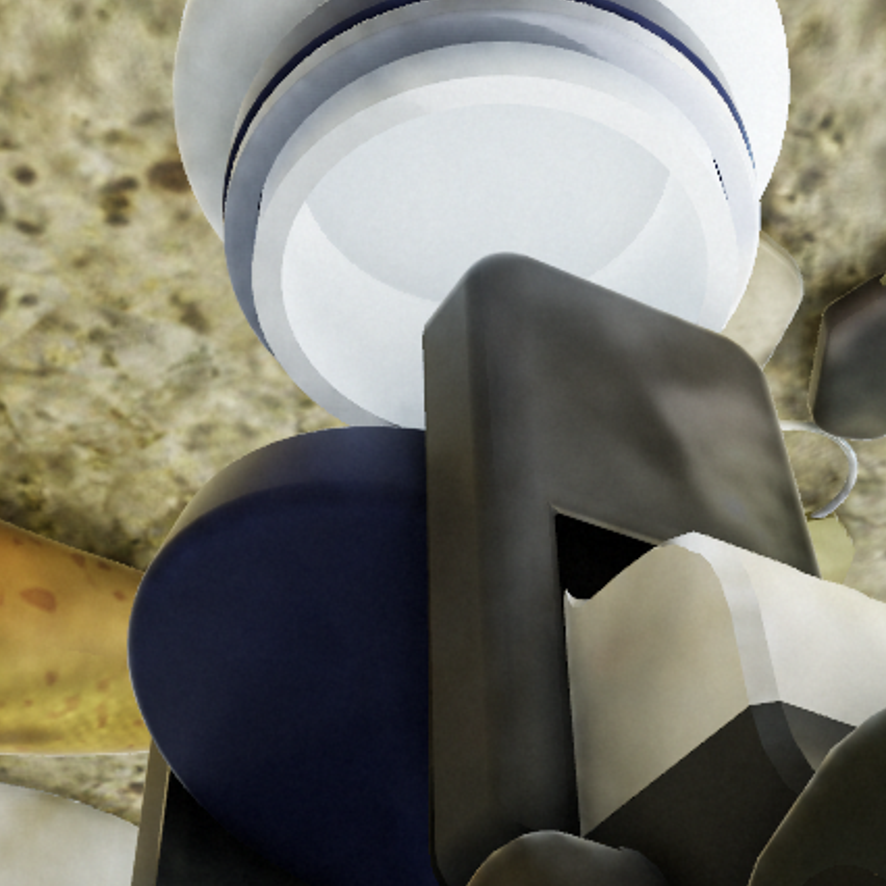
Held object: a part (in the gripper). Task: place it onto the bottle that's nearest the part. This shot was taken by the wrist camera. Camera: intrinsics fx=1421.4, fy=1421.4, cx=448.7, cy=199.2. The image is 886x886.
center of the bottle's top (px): (495, 286)
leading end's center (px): (434, 660)
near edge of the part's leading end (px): (429, 426)
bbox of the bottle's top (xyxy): [252, 75, 737, 459]
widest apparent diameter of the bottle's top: 487 px
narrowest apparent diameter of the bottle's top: 383 px
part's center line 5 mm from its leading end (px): (413, 719)
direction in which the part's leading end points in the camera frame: [0.25, -0.47, 0.85]
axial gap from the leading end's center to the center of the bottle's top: 16.4 mm
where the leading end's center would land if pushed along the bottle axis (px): (431, 478)
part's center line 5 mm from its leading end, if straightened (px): (435, 726)
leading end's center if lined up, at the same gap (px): (509, 459)
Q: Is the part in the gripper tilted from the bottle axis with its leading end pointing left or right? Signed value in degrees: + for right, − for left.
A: 16
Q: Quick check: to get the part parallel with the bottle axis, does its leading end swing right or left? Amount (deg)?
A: left, 16 degrees
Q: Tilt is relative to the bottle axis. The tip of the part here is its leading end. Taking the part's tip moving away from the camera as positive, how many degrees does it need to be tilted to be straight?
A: -6°
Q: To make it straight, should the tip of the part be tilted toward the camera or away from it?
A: The tip should be tilted 6° toward the camera.
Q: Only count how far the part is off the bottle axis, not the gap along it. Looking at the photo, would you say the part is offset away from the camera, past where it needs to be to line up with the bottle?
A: Yes
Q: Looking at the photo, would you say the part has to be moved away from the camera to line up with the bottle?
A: No
